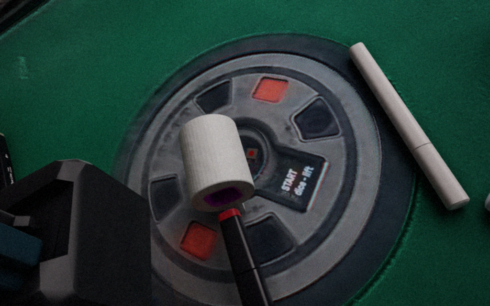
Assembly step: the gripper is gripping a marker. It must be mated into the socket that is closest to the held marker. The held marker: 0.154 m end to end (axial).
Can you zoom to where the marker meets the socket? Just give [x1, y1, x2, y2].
[150, 176, 280, 306]
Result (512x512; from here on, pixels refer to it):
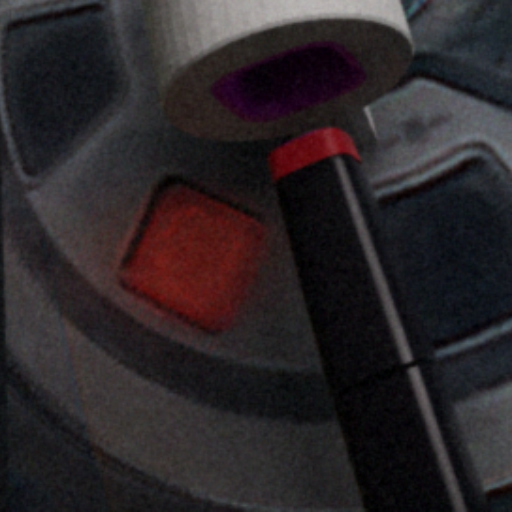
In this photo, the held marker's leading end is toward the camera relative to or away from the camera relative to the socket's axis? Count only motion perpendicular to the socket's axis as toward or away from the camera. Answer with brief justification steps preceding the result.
Leading end at (308, 144), socket at (290, 83)
Gap along the axis ≈ 6.8 mm
Pushed straight in, it lands at (298, 105)
Its miss has a component of 23.0 px away from the camera
Scale that way ≈ 2.71 px/mm
Offset = 23.0 / 2.71 = 8.5 mm
Answer: away
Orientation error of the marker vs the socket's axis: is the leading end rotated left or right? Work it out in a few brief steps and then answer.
Leading end at (308, 144)
50 mm back along its center line: (417, 476)
If it were straight, that would be at (392, 481)
The difference has a component of 25.5 px right
At about 7.37 px/mm, that's 25.5 / 7.37 = 3.5 mm
Its back end leans asin(3.5 / 50) = 4° that way, so its leading end points left
Answer: left
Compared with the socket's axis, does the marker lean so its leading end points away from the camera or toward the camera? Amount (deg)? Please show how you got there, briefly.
Leading end at (308, 144)
50 mm back along its center line: (417, 476)
If it were straight, that would be at (392, 481)
The difference has a component of 4.2 px away from the camera
At about 1.19 px/mm, that's 4.2 / 1.19 = 3.5 mm
Its back end leans asin(3.5 / 50) = 4° that way, so its leading end points toward the camera
Answer: toward, 4°
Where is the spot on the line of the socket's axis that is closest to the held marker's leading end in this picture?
(300, 123)
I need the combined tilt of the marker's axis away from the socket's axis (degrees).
6°
